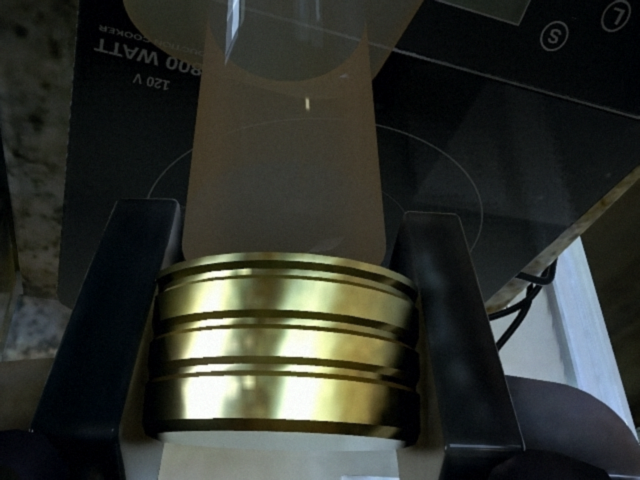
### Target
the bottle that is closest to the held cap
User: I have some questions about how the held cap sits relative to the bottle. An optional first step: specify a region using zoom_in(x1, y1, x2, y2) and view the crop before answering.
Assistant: zoom_in(80, 100, 460, 480)
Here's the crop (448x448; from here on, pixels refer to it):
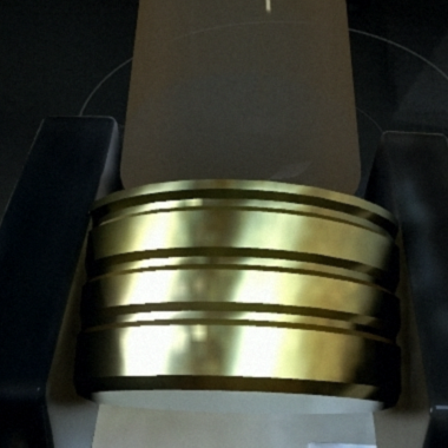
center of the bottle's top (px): (241, 179)
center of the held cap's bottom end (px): (243, 229)
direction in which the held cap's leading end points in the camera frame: [0.03, -0.94, 0.35]
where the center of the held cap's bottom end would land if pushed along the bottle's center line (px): (244, 176)

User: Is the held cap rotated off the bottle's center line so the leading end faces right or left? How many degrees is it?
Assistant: right, 2°

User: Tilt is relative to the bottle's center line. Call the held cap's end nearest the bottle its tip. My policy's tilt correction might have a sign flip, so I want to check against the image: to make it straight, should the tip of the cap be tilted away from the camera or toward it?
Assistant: The tip should be tilted away from the camera.

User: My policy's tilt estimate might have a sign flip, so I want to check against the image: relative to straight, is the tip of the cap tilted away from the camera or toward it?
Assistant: The tip is tilted toward the camera.
